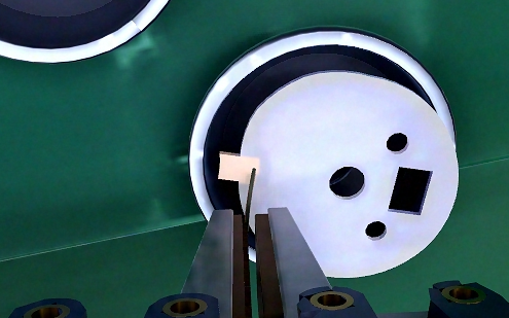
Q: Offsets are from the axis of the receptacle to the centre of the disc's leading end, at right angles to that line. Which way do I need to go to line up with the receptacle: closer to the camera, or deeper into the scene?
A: Closer to the camera.
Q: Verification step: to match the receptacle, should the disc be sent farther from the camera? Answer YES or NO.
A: NO
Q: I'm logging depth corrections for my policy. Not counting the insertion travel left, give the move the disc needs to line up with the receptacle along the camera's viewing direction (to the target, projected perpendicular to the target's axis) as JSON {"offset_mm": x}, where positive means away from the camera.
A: {"offset_mm": -4}
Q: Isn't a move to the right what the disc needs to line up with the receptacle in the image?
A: No
